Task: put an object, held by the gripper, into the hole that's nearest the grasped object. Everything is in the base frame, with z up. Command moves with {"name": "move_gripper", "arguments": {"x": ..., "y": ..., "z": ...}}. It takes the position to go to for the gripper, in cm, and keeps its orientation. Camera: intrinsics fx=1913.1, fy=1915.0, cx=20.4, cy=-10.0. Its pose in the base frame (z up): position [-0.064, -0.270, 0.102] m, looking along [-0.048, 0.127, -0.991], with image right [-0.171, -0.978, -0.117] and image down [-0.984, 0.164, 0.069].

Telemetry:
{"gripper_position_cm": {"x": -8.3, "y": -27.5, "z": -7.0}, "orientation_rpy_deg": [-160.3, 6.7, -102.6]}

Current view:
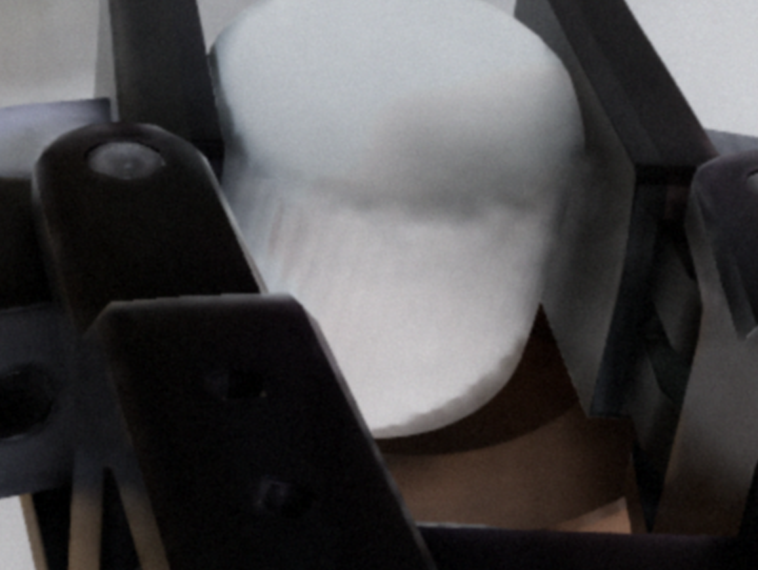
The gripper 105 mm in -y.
{"name": "move_gripper", "arguments": {"x": -8.3, "y": -38.0, "z": -7.0}}
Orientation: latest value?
[-160.3, 6.7, -102.6]
